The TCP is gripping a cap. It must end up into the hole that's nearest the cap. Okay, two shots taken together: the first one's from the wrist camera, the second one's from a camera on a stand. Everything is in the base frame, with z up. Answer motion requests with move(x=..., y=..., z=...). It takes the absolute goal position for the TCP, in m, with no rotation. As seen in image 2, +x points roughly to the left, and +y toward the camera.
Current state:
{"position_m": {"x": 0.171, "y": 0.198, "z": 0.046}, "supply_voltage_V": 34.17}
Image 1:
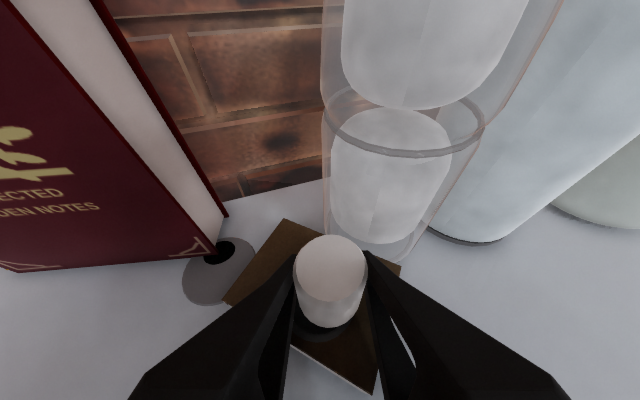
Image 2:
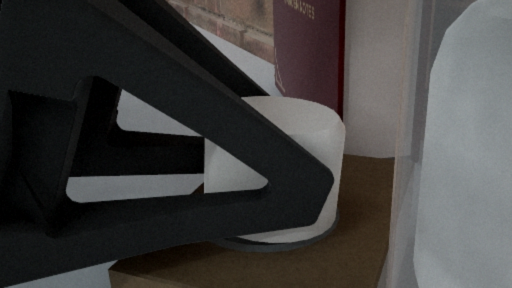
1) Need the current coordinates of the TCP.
{"x": 0.171, "y": 0.198, "z": 0.046}
